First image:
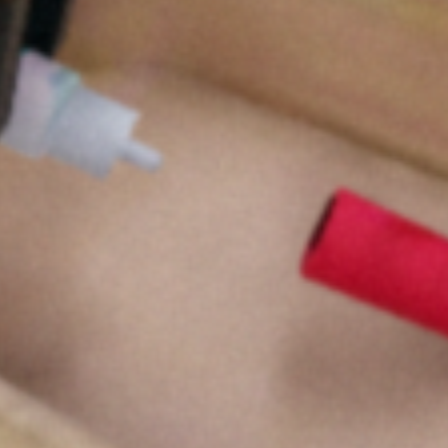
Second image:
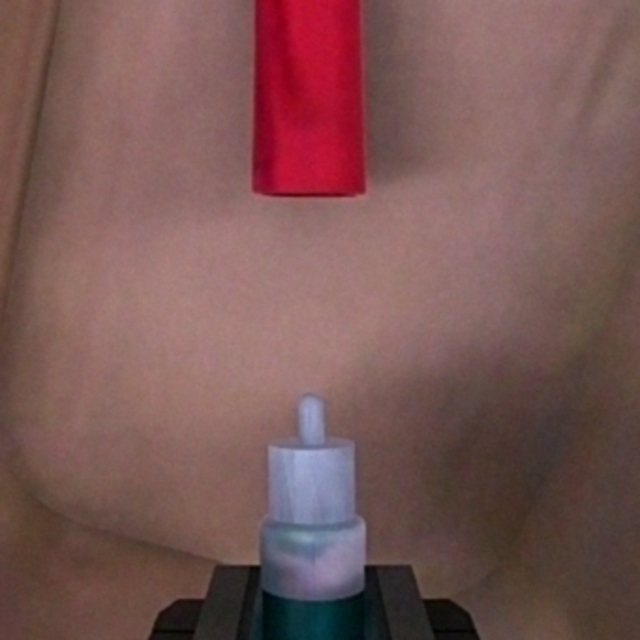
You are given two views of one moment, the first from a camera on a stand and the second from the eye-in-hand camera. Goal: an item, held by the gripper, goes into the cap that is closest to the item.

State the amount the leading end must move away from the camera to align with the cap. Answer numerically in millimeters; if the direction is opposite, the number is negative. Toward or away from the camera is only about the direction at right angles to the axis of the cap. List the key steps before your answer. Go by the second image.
The second image: leading end at [310, 392], cap at [309, 194]
The first image: leading end at [161, 166], cap at [319, 230]
Let g be the gap along the axis, d the offset away from the second image's camera, and s the offset to the right in the second image
s ≈ 0.1 mm
In the second image it looks 28.3 mm out along the axis: 1.0 g + 0.05 d = 28.3
In the first image it looks 1.2 mm across the axis (down is positive): 0.65 d + 0.76 s = 1.2
Solving: g = 28.2 mm, d = 1.7 mm
Answer: -1.7
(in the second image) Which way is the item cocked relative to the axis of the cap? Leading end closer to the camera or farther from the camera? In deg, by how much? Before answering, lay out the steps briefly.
Leading end at [310, 392]
30 mm back along its center line: [312, 602]
If it were straight, that would be at [311, 599]
The difference has a component of 2.6 px closer to the camera
At about 2.38 px/mm, that's 2.6 / 2.38 = 1.1 mm
Its rear end leans asin(1.1 / 30) = 2° that way, so its leading end points farther from the camera
Answer: Farther, 2°
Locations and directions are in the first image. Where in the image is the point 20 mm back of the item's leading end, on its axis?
[49, 112]
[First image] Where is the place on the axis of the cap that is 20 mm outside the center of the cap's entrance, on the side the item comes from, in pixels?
[210, 180]
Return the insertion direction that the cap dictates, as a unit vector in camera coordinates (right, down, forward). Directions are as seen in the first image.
[0.90, 0.43, 0.11]
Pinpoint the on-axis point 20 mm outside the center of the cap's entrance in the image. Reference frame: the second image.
[309, 336]
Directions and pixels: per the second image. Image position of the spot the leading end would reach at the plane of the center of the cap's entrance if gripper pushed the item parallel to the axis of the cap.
[310, 195]
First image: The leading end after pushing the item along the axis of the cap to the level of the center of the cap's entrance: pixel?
[315, 237]
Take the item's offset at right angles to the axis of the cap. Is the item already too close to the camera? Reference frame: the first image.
No
